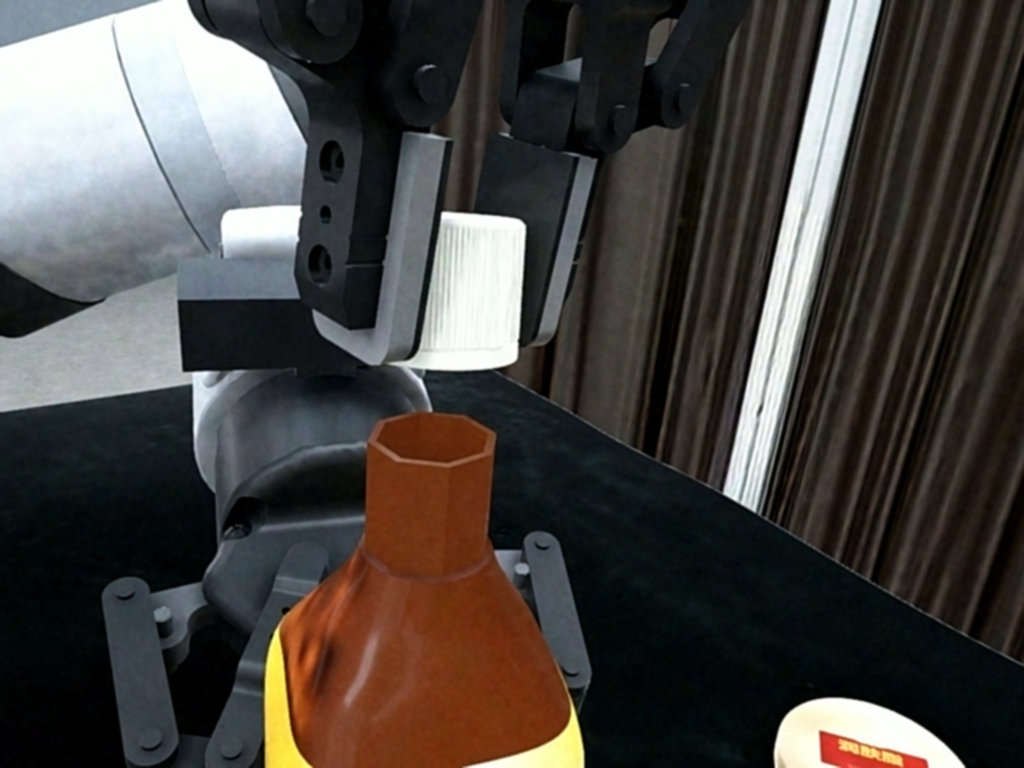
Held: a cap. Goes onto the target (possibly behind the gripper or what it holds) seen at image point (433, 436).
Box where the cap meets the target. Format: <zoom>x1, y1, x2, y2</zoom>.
<zoom>290, 180, 650, 540</zoom>
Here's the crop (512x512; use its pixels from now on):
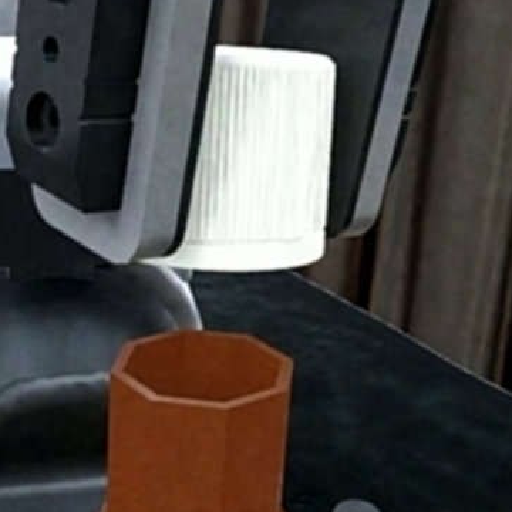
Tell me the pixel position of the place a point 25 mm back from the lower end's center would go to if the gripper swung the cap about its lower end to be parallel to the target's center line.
[223, 55]
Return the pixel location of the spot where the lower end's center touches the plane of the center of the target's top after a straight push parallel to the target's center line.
[207, 329]
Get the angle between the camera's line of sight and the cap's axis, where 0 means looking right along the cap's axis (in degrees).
79°
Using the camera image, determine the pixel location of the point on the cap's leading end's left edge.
[99, 241]
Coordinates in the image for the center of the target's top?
[204, 365]
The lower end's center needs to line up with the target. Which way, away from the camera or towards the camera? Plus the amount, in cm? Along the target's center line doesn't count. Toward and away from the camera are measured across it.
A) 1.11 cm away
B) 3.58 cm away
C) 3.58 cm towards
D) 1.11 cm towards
D
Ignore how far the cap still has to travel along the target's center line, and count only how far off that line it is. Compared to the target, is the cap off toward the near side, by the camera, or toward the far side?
Toward the far side, 11.1 mm.
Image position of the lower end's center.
[212, 246]
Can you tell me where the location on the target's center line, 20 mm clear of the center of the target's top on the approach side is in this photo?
[212, 213]
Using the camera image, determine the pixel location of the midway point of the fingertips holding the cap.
[217, 177]
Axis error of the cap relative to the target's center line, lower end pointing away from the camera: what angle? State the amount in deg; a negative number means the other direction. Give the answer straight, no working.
-8
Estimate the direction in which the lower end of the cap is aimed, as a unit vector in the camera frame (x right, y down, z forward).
[-0.07, 0.97, 0.23]
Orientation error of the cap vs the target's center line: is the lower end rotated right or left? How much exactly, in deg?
right, 1°
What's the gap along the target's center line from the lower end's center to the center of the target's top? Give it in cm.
1.19 cm
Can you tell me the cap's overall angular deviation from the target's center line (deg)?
8°
